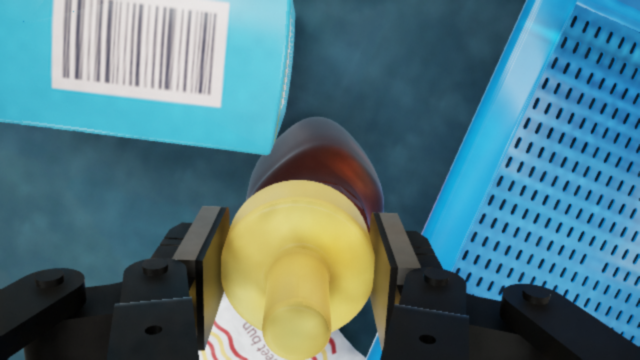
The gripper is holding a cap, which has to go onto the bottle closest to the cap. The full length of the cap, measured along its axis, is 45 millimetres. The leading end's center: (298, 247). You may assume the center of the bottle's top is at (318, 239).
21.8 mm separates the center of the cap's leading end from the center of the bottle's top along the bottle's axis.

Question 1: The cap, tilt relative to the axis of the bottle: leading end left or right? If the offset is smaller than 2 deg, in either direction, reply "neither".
neither
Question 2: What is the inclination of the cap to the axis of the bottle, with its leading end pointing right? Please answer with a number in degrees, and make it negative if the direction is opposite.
1
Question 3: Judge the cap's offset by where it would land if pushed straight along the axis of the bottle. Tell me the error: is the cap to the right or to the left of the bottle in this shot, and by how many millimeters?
To the left, 6.2 millimeters
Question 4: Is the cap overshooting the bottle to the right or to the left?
left
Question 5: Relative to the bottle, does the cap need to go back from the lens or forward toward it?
Back from the lens, 4.9 mm.
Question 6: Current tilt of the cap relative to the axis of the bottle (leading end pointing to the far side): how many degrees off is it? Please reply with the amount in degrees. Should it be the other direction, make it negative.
-6
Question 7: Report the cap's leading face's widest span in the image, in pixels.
142 px
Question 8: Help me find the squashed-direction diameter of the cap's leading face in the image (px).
130 px
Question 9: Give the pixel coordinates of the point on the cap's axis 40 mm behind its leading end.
(297, 322)
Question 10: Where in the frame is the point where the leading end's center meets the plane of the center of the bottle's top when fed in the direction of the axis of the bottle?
(298, 226)
